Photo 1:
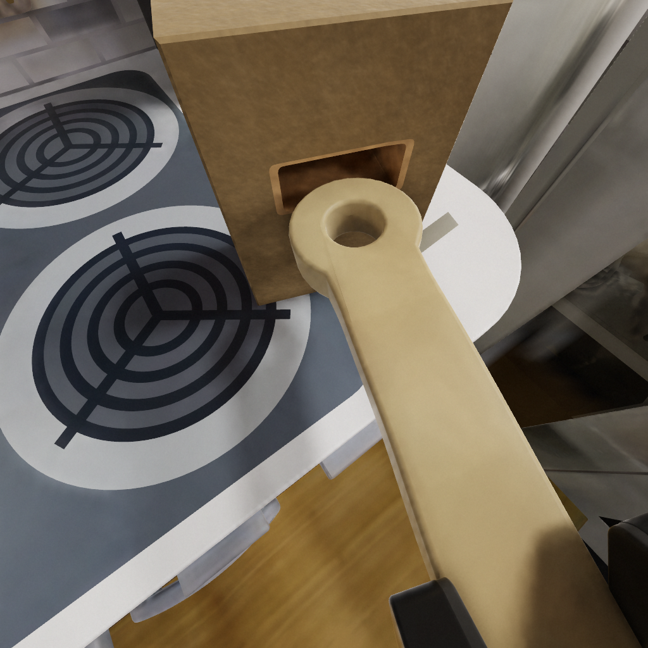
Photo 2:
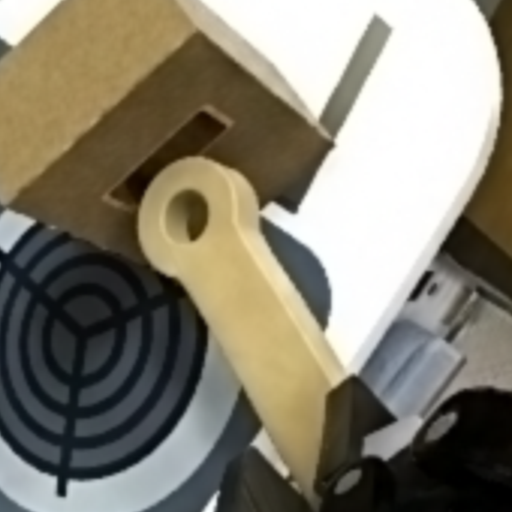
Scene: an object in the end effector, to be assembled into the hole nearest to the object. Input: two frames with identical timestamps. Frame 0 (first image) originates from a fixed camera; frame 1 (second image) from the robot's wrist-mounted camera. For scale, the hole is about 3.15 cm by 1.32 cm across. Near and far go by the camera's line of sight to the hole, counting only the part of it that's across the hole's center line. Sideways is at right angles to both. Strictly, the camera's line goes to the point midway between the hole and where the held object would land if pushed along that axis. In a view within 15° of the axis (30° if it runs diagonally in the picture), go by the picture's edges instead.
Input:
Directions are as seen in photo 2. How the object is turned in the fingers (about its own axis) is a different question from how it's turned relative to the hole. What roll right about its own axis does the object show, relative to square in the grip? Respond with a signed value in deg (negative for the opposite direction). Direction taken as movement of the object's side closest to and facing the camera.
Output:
-4

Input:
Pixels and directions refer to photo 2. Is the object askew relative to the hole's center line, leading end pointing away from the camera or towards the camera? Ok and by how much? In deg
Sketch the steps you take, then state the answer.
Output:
If it were straight, the object would be seen about 57° from end-on
It's seen about 55° from end-on
Its rear end leans 57 - 55 = 2° towards the camera, so its leading end points away from the camera
Final answer: away, 2 degrees

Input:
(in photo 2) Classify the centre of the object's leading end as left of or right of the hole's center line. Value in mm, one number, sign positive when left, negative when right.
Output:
1.7

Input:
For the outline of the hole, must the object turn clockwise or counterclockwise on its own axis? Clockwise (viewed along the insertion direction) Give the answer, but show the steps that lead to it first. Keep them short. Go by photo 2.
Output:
Across its leading end, its midline runs from [153, 193] to [187, 160]
Matched to the hole, that would run from [151, 193] to [188, 160]
So it's rolled about 6° counterclockwise
Final answer: clockwise

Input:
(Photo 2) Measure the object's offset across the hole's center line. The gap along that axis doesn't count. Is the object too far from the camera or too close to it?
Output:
Too far from the camera, by 3.5 mm.

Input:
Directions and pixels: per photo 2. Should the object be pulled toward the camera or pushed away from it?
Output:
pulled

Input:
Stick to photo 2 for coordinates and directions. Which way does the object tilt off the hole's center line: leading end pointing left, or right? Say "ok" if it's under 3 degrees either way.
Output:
ok
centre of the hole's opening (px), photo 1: [342, 179]
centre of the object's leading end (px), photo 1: [334, 196]
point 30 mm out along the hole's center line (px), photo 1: [387, 274]
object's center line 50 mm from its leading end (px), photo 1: [416, 382]
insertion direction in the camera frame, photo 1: [-0.28, -0.86, 0.42]
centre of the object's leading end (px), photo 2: [170, 177]
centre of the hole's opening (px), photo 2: [168, 160]
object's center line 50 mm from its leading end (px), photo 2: [267, 339]
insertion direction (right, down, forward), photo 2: [-0.44, -0.67, 0.60]
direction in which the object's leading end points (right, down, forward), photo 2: [-0.42, -0.67, 0.62]
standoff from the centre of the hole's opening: 2.1 mm
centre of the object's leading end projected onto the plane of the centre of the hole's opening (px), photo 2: [166, 171]
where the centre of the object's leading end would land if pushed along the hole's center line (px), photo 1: [332, 191]
